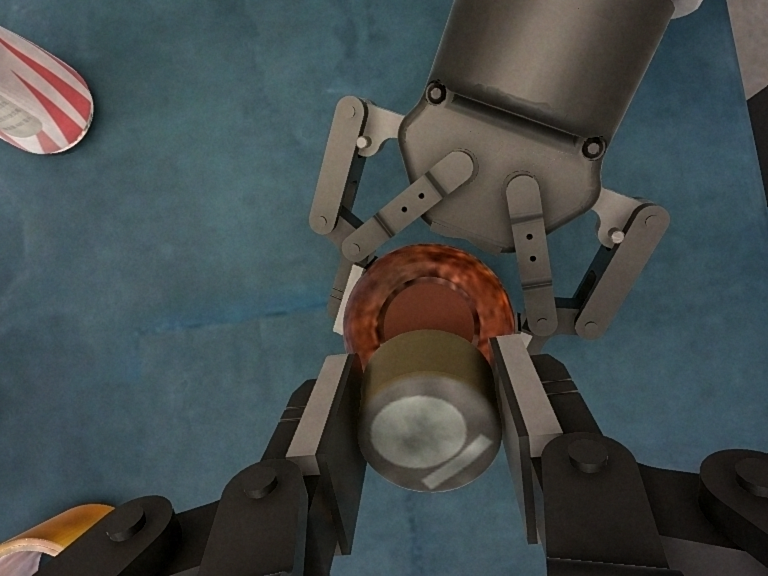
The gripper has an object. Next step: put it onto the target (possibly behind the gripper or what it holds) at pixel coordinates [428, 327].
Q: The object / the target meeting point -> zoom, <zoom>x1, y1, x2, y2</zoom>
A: <zoom>260, 210, 600, 550</zoom>
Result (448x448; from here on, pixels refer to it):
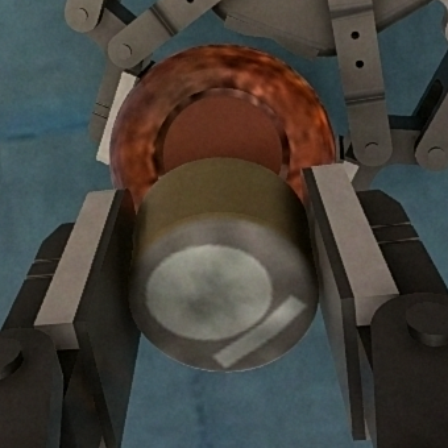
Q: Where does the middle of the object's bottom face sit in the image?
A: [221, 234]
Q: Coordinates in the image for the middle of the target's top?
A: [222, 154]
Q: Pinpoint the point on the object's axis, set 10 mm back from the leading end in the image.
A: [221, 269]
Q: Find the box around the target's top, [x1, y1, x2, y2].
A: [162, 95, 282, 214]
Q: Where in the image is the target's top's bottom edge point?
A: [222, 215]
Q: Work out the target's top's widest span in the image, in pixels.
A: 120
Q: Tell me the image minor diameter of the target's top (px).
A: 117
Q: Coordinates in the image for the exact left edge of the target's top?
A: [162, 154]
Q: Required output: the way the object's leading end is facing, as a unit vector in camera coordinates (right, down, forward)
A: [0.07, -0.37, 0.93]
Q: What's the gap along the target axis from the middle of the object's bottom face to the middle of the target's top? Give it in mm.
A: Hard to tell when looking along the axis: probably 12 to 27 mm. A side view would help.
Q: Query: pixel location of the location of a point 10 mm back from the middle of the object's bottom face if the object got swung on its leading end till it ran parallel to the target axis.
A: [221, 241]
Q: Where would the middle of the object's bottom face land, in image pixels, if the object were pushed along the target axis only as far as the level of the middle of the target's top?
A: [220, 223]
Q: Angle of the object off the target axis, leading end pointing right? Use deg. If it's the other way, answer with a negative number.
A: 0
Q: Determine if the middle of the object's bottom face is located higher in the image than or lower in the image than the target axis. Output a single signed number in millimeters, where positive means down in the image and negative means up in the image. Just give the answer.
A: 14
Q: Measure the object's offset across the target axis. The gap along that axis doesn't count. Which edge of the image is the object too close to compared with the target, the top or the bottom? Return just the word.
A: bottom
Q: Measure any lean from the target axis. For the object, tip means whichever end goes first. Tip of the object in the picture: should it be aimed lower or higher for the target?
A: lower
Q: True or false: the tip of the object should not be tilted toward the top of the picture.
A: True
